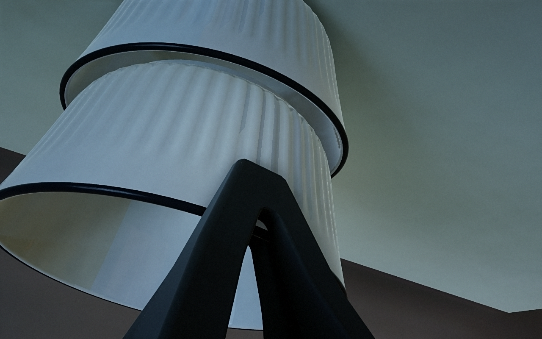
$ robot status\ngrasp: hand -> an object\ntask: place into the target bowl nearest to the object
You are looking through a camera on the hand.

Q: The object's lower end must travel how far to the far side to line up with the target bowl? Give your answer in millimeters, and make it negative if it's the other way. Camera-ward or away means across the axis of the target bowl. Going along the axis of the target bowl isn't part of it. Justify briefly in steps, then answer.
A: Leading end at (209,125), target bowl at (204,138)
Gap along the axis ≈ 3.4 mm
Pushed straight in, it lands at (211,117)
Its miss has a component of 21.6 px to the near side
Scale that way ≈ 1.23 px/mm
Offset = 21.6 / 1.23 = 17.6 mm
So: 17.6
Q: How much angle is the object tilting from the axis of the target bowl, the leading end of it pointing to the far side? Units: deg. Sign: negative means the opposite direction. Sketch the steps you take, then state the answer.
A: If it were straight, the object would be seen about 62° from end-on
It's seen about 58° from end-on
Its tail end leans 62 - 58 = 4° to the near side, so its leading end points to the far side
So: 4
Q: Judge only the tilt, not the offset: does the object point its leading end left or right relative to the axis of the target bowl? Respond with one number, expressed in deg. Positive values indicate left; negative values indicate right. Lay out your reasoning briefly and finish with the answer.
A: Leading end at (209,125)
50 mm back along its center line: (172,253)
If it were straight, that would be at (177,257)
The difference has a component of 5.9 px left
At about 3.12 px/mm, that's 5.9 / 3.12 = 1.9 mm
Its tail end leans asin(1.9 / 50) = 2° that way, so its leading end points right
So: -2
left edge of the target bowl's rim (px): (66,104)
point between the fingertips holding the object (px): (257,177)
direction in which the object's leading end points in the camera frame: [0.18, -0.85, 0.49]
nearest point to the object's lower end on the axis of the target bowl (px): (203,146)
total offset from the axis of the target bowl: 17.6 mm
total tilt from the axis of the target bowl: 4°
